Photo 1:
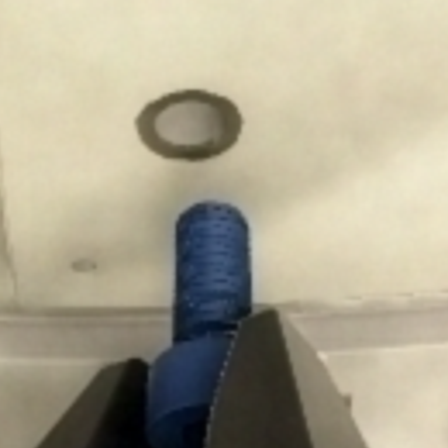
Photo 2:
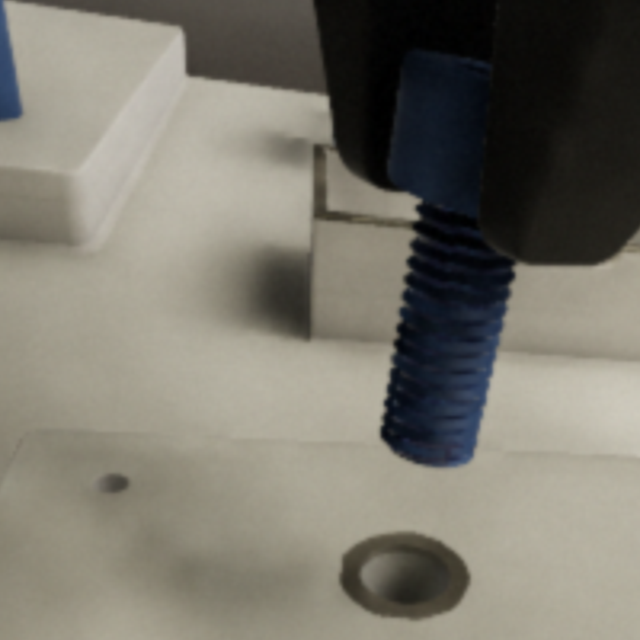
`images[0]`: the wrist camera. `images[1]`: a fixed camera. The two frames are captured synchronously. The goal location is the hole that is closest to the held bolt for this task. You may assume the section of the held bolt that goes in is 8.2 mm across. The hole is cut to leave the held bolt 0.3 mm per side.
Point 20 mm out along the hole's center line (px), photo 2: [427, 391]
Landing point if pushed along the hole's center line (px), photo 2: [409, 584]
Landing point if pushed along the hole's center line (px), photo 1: [203, 125]
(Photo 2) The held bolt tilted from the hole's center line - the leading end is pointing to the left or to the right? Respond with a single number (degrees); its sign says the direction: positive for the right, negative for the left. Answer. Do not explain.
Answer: -4
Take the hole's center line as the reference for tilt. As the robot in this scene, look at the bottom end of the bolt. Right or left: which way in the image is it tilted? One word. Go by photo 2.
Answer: left
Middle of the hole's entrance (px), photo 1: [189, 126]
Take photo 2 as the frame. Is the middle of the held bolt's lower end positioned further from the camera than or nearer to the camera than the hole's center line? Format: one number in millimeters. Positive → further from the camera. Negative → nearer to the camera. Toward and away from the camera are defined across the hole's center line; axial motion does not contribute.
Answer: -1.6
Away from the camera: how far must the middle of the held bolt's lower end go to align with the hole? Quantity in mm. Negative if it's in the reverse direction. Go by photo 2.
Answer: 1.6
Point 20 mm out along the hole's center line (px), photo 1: [200, 257]
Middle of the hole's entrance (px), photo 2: [405, 573]
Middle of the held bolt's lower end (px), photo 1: [212, 226]
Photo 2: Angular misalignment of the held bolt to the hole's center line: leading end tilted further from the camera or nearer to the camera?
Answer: Nearer
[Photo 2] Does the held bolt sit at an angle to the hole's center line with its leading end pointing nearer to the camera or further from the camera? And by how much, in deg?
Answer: Nearer, 4°
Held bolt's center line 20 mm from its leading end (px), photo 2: [474, 201]
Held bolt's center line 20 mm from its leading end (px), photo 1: [213, 370]
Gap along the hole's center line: 15.8 mm
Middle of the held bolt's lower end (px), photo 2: [426, 444]
